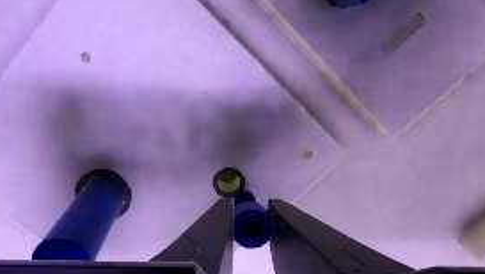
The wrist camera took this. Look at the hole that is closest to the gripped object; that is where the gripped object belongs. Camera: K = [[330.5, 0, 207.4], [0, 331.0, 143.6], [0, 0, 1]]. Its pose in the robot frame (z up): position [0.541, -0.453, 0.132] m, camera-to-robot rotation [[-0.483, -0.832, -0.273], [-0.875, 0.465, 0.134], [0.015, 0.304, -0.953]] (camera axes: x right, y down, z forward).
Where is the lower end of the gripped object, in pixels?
(244, 199)

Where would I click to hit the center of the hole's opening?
(228, 183)

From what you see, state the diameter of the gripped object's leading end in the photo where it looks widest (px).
21 px

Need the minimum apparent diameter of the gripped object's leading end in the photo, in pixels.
20 px

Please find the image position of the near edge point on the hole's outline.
(226, 172)

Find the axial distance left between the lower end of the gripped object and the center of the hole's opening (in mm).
1.4 mm

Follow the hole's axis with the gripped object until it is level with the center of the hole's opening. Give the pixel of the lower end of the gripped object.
(243, 198)

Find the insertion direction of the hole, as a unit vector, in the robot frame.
[0.00, 0.00, -1.00]

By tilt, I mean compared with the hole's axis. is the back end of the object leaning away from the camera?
no

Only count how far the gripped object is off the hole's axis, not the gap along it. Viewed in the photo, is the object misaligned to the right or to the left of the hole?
Right

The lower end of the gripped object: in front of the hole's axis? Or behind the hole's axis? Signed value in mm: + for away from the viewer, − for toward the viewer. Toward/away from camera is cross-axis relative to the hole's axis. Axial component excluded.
7.7

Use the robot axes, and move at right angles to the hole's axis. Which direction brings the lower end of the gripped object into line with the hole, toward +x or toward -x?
+x

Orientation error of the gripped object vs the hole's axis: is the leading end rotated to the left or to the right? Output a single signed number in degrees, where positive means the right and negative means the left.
0
